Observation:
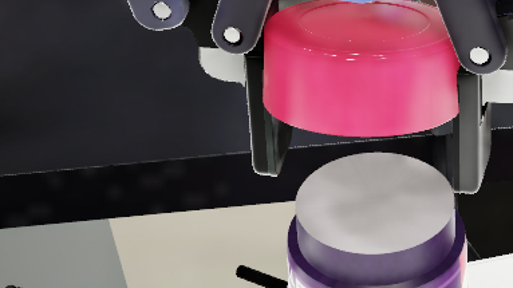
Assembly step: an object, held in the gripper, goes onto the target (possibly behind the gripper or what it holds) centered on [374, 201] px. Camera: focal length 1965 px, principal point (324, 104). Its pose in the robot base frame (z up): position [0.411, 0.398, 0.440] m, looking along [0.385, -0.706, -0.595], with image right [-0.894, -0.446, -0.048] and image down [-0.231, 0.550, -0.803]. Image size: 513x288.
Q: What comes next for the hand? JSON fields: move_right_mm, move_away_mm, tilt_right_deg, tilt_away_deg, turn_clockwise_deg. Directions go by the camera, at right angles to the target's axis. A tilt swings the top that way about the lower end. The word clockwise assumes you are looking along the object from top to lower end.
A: {"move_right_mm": 1.8, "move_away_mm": 1.4, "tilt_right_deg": -3, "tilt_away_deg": -16, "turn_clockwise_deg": 0}
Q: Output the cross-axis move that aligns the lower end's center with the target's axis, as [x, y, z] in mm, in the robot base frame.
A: [-1.0, -2.1, 0.0]
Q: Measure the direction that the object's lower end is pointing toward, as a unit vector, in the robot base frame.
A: [-0.08, 0.28, -0.96]
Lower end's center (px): (363, 101)
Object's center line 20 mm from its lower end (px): (364, 26)
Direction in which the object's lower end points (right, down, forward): [0.00, 0.94, 0.34]
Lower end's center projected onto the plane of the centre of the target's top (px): (367, 205)
